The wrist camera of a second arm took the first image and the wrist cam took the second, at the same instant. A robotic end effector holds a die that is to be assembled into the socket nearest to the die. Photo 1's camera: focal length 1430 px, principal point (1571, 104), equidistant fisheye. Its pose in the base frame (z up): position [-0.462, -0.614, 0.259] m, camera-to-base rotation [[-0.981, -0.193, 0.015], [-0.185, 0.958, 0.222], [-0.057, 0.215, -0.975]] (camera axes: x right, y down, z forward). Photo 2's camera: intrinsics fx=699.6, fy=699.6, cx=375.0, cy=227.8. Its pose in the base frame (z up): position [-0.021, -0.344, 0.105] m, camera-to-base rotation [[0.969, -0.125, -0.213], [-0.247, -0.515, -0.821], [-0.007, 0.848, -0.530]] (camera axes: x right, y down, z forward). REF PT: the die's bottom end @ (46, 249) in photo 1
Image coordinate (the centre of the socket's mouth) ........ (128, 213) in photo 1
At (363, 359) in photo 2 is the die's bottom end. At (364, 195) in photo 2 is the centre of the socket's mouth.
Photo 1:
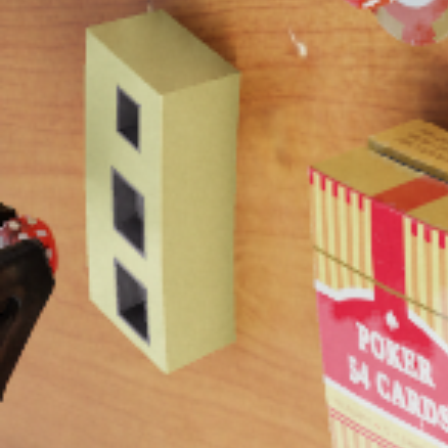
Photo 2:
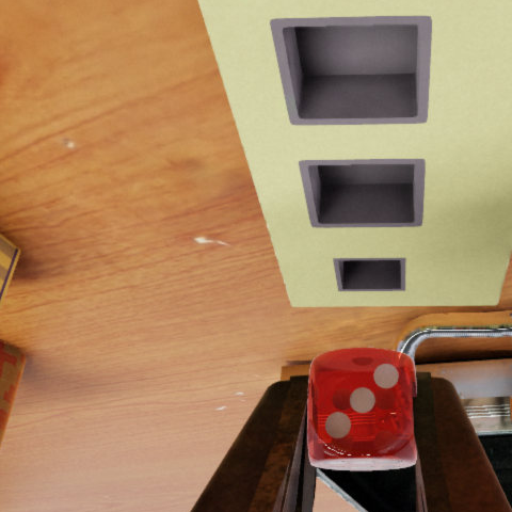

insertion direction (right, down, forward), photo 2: [0.01, -0.85, 0.53]
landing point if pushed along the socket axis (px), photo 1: (127, 218)
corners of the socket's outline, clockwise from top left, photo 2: (307, 165), (416, 163), (414, 222), (318, 223)
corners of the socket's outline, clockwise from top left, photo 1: (113, 171), (142, 198), (143, 255), (114, 226)
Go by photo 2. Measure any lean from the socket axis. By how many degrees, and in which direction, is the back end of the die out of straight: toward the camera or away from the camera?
7°, away from the camera
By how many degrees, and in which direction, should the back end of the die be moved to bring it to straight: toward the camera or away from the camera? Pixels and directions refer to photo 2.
7°, toward the camera
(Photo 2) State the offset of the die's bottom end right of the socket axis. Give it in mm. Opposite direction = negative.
0.3
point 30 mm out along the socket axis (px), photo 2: (361, 348)
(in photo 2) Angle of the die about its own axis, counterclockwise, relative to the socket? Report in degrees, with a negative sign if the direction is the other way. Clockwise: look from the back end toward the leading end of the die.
-2
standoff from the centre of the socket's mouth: 32.8 mm
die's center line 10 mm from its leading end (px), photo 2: (363, 424)
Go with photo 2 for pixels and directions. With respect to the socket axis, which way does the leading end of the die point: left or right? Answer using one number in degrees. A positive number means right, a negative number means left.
-1
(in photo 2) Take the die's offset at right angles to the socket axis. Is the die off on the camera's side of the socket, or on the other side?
the camera's side
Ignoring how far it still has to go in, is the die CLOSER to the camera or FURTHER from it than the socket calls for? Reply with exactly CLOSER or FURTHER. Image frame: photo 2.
CLOSER
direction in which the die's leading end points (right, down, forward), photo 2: [-0.01, -0.90, 0.43]
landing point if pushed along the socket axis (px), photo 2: (366, 189)
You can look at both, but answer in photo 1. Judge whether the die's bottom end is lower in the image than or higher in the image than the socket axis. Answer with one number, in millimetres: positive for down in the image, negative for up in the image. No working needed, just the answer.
1.3
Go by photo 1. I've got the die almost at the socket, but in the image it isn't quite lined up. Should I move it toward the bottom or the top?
top
